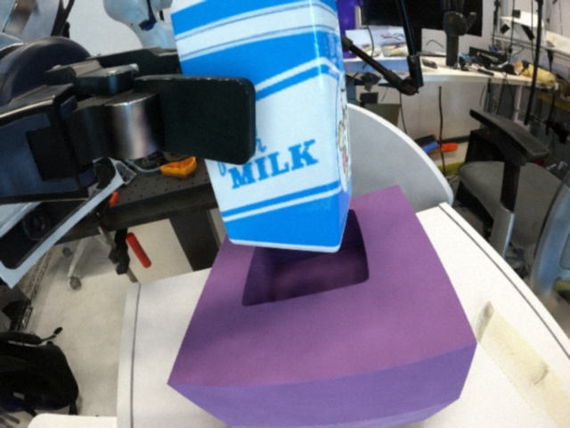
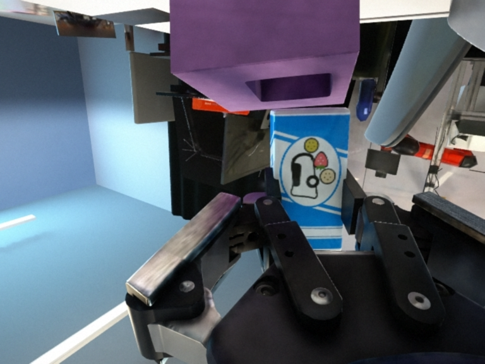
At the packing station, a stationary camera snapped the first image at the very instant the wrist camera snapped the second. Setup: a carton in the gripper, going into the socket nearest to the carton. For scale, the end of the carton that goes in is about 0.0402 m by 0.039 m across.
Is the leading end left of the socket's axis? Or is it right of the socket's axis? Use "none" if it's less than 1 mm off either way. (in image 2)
Right

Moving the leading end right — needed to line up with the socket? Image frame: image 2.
No

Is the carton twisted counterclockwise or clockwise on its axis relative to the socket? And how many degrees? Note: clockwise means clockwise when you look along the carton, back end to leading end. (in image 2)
Clockwise, 13 degrees

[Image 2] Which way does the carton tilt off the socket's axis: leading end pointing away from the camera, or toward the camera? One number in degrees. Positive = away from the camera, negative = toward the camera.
-13

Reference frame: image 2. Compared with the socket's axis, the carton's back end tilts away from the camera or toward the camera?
Away

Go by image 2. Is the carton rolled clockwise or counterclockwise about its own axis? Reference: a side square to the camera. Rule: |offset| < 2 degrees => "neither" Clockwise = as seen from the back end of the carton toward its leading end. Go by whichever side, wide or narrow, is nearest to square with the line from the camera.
Clockwise

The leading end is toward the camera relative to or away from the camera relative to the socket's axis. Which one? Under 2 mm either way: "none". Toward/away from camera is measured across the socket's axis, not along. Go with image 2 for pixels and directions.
none

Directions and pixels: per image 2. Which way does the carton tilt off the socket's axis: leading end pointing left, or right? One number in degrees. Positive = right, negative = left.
1

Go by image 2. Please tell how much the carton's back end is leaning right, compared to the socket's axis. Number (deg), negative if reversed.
-1
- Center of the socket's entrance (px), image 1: [303, 252]
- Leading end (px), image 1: [295, 217]
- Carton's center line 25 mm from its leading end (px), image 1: [286, 156]
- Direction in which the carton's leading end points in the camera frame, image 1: [0.15, 0.83, 0.54]
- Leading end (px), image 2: [305, 108]
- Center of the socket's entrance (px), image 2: [291, 89]
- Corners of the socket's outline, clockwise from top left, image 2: [243, 81], [333, 71], [331, 96], [261, 102]
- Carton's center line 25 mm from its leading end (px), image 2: [304, 152]
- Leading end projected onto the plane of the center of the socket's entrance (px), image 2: [305, 88]
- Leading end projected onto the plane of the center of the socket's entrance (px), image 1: [305, 239]
